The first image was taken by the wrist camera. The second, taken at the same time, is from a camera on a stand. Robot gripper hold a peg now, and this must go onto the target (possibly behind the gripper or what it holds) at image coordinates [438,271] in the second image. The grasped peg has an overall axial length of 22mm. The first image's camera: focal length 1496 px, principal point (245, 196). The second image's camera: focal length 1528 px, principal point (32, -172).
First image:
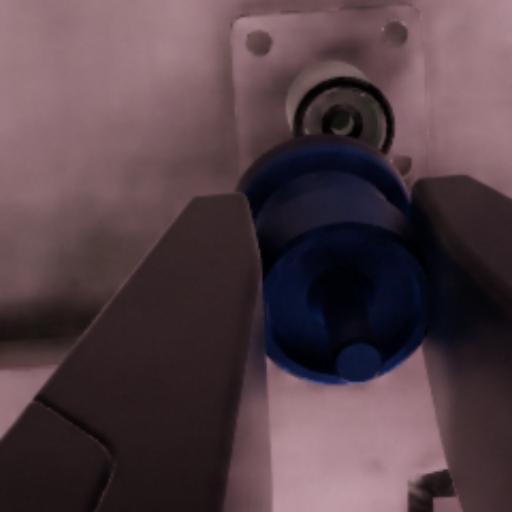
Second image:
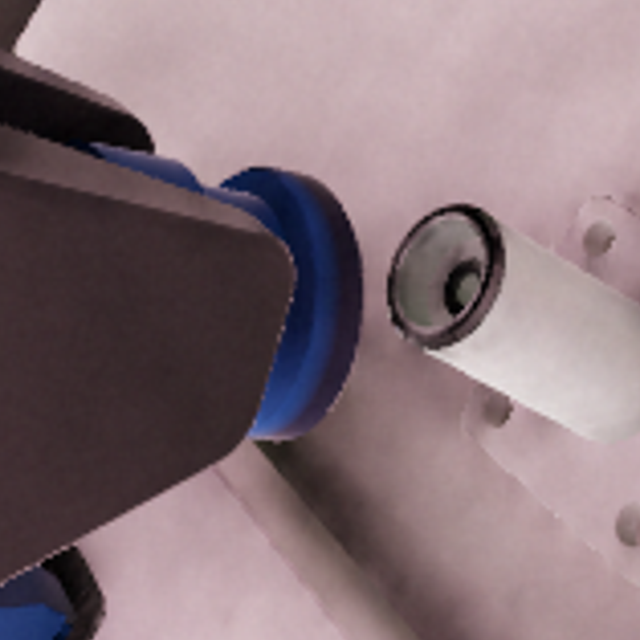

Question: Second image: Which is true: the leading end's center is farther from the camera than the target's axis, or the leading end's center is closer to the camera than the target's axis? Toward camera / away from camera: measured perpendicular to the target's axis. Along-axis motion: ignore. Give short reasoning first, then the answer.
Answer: Leading end at (289, 304), target at (438, 271)
Gap along the axis ≈ 5.3 mm
Pushed straight on, it lands at (357, 340)
Its miss has a component of 44.0 px farther from the camera
Scale that way ≈ 12.22 px/mm
Offset = 44.0 / 12.22 = 3.6 mm
Final answer: Farther
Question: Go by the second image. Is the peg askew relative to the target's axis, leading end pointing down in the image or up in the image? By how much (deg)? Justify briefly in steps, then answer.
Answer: Leading end at (289, 304)
10 mm back along its center line: (135, 279)
If it were straight, that would be at (152, 231)
The difference has a component of 50.4 px down in the image
At about 19.11 px/mm, that's 50.4 / 19.11 = 2.6 mm
Its rear end leans asin(2.6 / 10) = 15° that way, so its leading end points up in the image
Final answer: 15° up
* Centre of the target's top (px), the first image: (344, 128)
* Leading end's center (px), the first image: (318, 214)
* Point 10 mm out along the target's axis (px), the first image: (355, 146)
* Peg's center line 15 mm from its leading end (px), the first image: (344, 308)
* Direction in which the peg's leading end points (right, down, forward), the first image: [-0.07, -0.43, 0.90]
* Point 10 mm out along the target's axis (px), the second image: (307, 197)
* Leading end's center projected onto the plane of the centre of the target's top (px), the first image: (314, 201)
